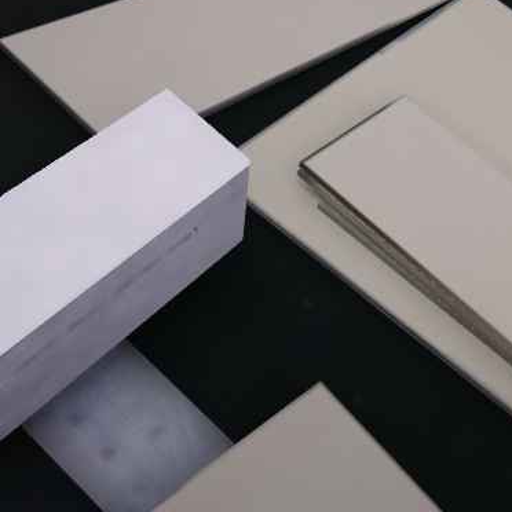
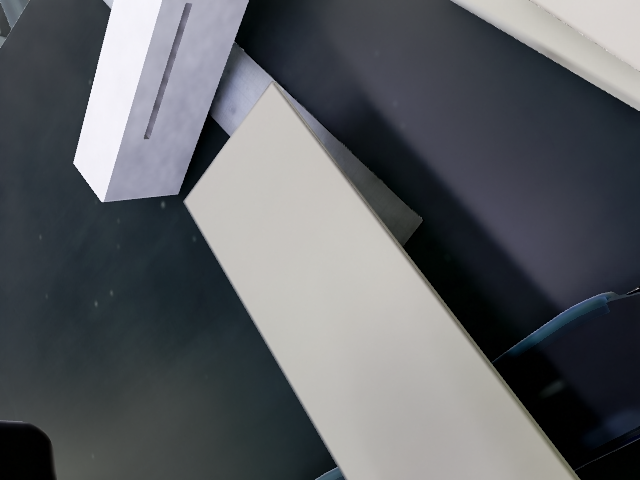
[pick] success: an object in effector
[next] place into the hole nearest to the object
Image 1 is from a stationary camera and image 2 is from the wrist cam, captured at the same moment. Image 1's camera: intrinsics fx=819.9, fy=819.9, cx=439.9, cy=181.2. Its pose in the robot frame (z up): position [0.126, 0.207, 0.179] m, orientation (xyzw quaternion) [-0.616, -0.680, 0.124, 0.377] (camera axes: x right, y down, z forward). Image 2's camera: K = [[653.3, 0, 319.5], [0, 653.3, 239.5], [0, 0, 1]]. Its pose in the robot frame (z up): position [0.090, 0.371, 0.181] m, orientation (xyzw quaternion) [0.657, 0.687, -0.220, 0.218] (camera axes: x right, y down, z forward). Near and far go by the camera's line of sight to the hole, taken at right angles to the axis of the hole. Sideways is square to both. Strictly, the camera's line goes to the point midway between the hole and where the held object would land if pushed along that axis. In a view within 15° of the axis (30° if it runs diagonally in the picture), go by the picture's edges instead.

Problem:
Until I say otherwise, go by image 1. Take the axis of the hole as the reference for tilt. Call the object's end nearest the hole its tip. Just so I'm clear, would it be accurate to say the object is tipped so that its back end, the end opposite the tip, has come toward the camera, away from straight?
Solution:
Yes
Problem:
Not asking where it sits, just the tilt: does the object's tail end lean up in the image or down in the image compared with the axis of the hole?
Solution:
down
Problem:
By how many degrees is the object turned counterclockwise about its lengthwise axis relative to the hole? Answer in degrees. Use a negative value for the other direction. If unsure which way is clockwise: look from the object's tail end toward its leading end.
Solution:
-12.7
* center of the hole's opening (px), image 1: (90, 313)
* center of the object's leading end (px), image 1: (215, 460)
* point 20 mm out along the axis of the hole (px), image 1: (164, 384)
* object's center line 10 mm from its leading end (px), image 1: (251, 501)
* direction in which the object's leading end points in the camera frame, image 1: [-0.71, -0.64, 0.30]
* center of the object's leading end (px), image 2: (227, 144)
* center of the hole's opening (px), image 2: (166, 75)
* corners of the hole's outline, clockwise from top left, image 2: (185, 2), (192, 3), (149, 139), (143, 139)
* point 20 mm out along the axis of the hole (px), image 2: (197, 108)
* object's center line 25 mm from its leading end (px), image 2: (264, 199)
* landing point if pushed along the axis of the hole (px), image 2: (169, 82)
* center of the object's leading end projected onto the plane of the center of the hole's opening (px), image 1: (79, 327)
